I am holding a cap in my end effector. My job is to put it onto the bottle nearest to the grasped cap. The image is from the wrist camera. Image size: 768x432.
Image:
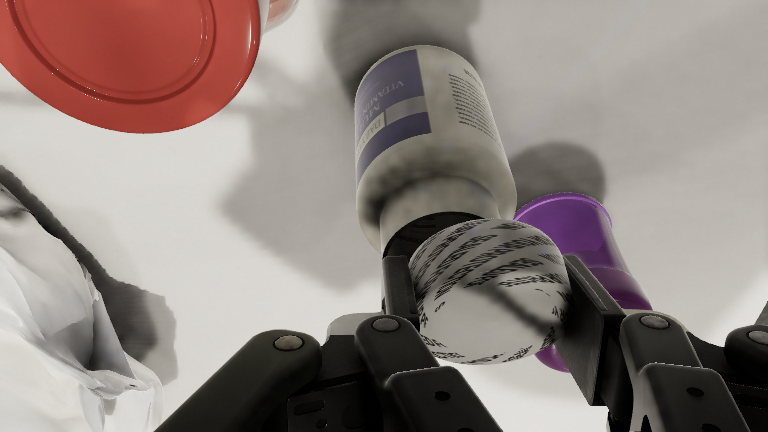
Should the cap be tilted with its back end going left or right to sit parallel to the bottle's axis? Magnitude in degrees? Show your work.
Leading end at (482, 269)
10 mm back along its center line: (487, 301)
If it were straight, that would be at (488, 298)
The difference has a component of 1.7 px left
At about 4.15 px/mm, that's 1.7 / 4.15 = 0.4 mm
Its back end leans asin(0.4 / 10) = 2° that way, so its leading end points right
=> right, 2°
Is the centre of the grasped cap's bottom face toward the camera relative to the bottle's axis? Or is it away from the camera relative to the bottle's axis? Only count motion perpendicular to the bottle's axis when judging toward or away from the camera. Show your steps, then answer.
Leading end at (482, 269), bottle at (445, 260)
Gap along the axis ≈ 6.5 mm
Pushed straight on, it lands at (478, 252)
Its miss has a component of 1.7 px toward the camera
Scale that way ≈ 2.71 px/mm
Offset = 1.7 / 2.71 = 0.6 mm
=> toward
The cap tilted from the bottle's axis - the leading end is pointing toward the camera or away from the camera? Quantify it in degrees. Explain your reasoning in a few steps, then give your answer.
If it were straight, the cap would be seen about 46° from end-on
It's seen about 52° from end-on
Its back end leans 52 - 46 = 6° away from the camera, so its leading end points toward the camera
=> toward, 6°
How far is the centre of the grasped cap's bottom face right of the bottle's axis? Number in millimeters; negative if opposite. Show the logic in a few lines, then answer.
Leading end at (482, 269), bottle at (445, 260)
Gap along the axis ≈ 6.5 mm
Pushed straight on, it lands at (478, 252)
Its miss has a component of 33.9 px right
Scale that way ≈ 3.83 px/mm
Offset = 33.9 / 3.83 = 8.9 mm
=> 8.9
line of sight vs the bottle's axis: 45°
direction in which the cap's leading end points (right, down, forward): [-0.03, -0.72, 0.69]
